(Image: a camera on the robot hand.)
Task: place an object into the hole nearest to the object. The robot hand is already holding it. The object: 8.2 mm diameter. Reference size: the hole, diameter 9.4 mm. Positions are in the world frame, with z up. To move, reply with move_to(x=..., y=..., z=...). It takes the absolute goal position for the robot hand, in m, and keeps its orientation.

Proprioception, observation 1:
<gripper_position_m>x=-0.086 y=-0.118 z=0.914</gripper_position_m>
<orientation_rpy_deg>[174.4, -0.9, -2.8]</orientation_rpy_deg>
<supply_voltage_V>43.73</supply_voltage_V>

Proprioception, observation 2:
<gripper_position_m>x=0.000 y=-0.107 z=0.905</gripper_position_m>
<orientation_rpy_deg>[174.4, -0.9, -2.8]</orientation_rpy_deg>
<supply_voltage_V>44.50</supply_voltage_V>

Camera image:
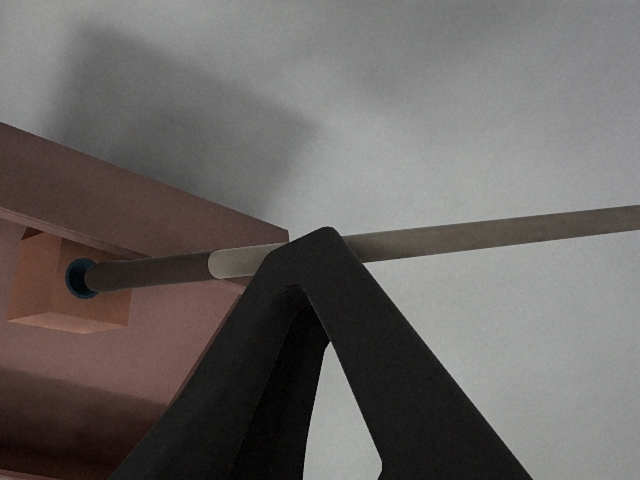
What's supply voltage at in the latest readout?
44.50 V

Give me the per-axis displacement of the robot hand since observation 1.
x=0.086 y=0.011 z=-0.009

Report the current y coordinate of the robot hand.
-0.107
